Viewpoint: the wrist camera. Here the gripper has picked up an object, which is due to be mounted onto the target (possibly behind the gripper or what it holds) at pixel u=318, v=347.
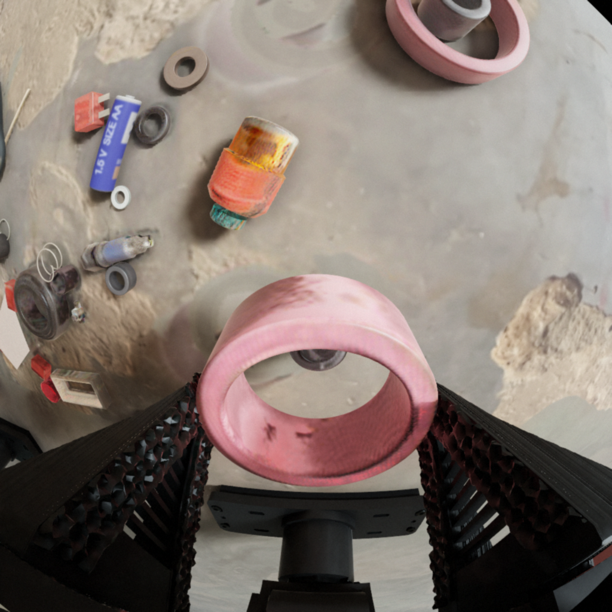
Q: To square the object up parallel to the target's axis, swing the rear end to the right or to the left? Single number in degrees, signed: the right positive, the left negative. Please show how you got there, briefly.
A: Leading end at (316, 366)
20 mm back along its center line: (316, 405)
If it were straight, that would be at (315, 403)
The difference has a component of 1.7 px to the right
At about 3.31 px/mm, that's 1.7 / 3.31 = 0.5 mm
Its rear end leans asin(0.5 / 20) = 1° that way, so its leading end points to the left
Answer: -1

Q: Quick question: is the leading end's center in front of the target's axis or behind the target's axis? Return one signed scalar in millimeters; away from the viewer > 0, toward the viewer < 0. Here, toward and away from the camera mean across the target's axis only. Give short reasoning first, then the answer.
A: Leading end at (316, 366), target at (318, 347)
Gap along the axis ≈ 29.7 mm
Pushed straight on, it lands at (318, 327)
Its miss has a component of 20.1 px toward the viewer
Scale that way ≈ 1.93 px/mm
Offset = 20.1 / 1.93 = 10.4 mm
Answer: -10.4

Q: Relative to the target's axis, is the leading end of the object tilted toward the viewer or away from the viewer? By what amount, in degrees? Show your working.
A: If it were straight, the object would be seen about 35° from end-on
It's seen about 38° from end-on
Its rear end leans 38 - 35 = 3° away from the viewer, so its leading end points toward the viewer
Answer: 3° toward
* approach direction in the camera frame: [0.05, -0.40, 0.91]
